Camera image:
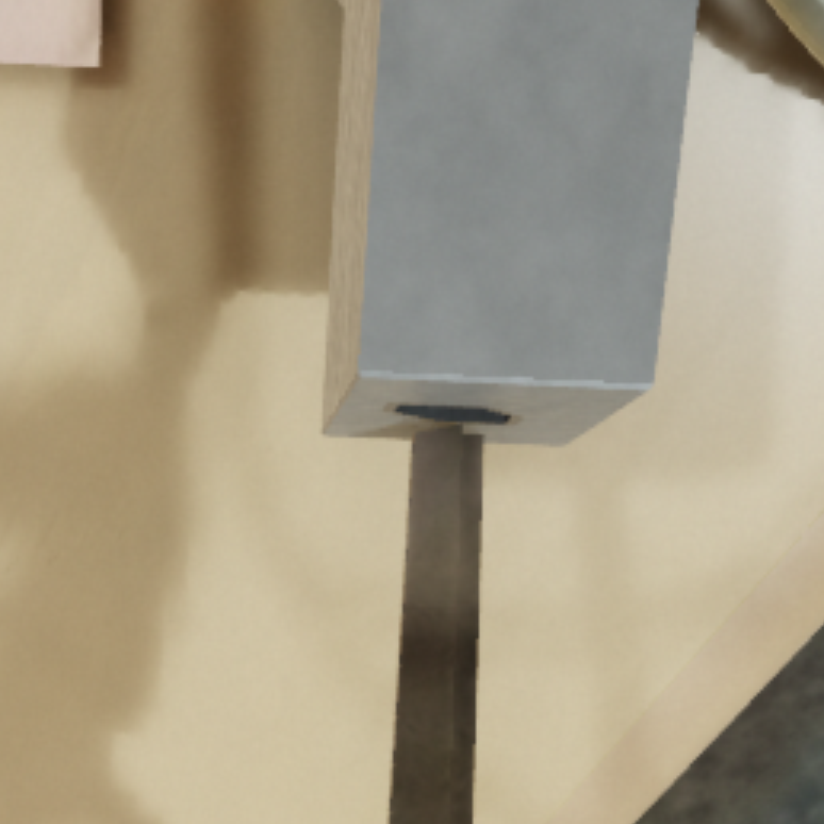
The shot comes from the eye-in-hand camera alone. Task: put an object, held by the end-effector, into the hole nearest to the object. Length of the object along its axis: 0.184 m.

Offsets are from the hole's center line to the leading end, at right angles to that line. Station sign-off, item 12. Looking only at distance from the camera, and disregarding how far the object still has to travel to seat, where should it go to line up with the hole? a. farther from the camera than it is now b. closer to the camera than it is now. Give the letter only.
b
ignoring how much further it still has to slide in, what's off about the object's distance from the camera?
it's too far
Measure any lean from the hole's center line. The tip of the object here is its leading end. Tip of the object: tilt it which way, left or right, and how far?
3° to the right
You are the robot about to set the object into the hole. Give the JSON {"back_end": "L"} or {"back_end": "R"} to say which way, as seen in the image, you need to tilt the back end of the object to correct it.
{"back_end": "L"}
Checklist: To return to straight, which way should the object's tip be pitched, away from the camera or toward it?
The tip should be pitched 5° toward the camera.
